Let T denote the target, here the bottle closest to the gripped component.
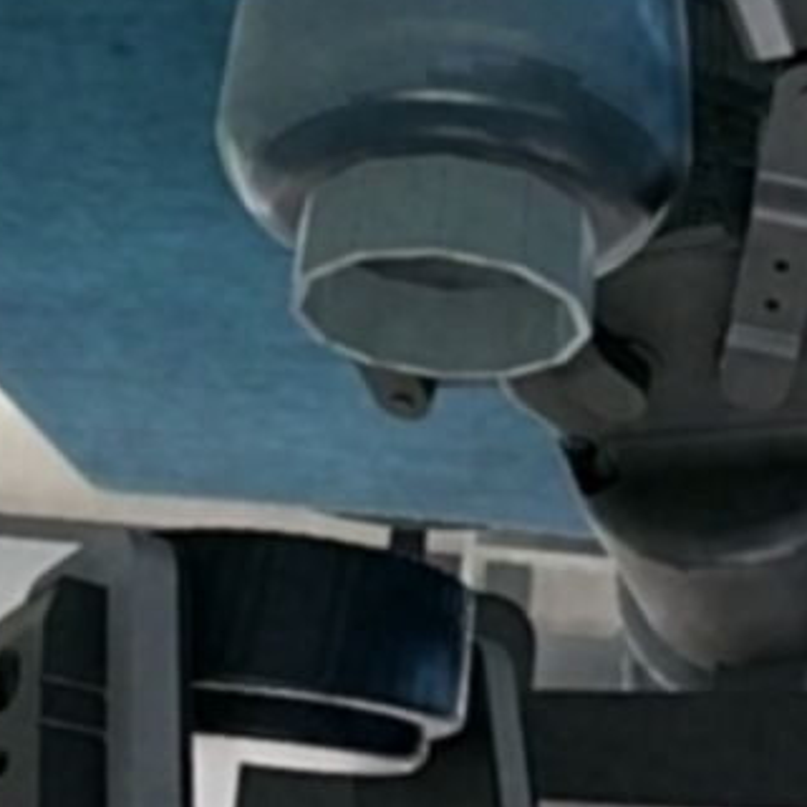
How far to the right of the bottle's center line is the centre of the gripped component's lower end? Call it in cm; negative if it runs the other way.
-1.36
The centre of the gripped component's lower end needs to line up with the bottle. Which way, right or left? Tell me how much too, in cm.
1.36 cm right
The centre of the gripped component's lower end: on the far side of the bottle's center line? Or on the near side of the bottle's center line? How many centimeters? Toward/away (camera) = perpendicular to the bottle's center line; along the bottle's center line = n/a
0.18 cm to the far side
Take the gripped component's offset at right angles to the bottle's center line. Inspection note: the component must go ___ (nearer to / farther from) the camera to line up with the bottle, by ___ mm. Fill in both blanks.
Nearer to, 1.8 mm
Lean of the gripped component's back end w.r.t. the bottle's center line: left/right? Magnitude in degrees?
0.4° left
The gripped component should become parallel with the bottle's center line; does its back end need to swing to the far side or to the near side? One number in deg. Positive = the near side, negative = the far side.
-1.2
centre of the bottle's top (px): [437, 320]
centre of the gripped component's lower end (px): [289, 576]
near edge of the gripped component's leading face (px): [284, 525]
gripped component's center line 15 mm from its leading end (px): [271, 708]
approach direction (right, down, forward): [0.12, -0.98, 0.18]
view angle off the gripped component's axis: 76.9°
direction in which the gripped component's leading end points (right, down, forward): [0.12, -0.97, 0.20]
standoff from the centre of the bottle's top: 3.22 cm
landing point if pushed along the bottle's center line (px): [323, 313]
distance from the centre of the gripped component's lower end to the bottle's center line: 1.37 cm
